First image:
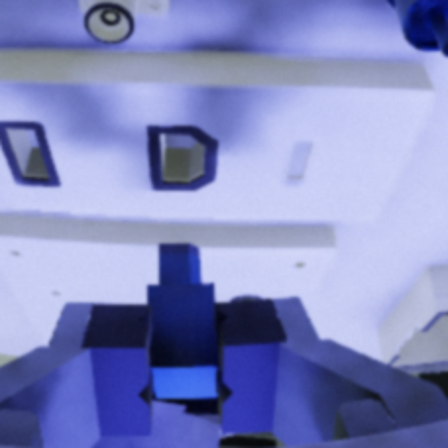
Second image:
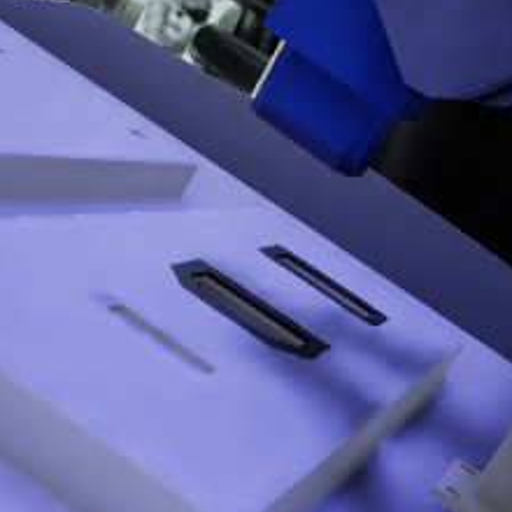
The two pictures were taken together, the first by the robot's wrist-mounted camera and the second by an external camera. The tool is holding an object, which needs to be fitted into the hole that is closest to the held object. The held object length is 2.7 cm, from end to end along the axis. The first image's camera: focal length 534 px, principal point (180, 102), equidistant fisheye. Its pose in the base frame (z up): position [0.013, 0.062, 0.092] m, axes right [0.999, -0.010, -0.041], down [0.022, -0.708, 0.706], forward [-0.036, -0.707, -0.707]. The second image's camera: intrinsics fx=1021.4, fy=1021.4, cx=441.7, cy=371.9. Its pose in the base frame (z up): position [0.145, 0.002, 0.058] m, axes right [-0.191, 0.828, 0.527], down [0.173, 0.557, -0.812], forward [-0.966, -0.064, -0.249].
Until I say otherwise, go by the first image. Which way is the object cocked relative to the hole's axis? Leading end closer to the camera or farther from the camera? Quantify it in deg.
2° farther
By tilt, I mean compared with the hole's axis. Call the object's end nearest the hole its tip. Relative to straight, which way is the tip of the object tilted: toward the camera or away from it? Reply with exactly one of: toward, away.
away
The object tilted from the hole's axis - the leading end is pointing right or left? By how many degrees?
4° left
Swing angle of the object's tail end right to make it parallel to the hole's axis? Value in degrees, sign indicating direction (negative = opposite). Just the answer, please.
-4
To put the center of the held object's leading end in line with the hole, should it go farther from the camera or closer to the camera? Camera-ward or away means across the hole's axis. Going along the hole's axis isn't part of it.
closer
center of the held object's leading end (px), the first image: (180, 263)
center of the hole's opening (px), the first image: (182, 161)
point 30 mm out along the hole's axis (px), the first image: (176, 278)
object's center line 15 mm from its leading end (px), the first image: (182, 328)
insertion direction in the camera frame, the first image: [0.04, -0.71, 0.71]
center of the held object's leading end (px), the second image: (304, 142)
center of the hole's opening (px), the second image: (247, 309)
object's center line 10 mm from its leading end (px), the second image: (341, 78)
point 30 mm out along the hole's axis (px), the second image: (354, 123)
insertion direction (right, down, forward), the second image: [-0.53, 0.81, 0.25]
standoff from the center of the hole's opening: 24 mm
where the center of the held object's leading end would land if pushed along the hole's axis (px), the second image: (219, 291)
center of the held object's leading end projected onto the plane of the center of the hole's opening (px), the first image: (184, 173)
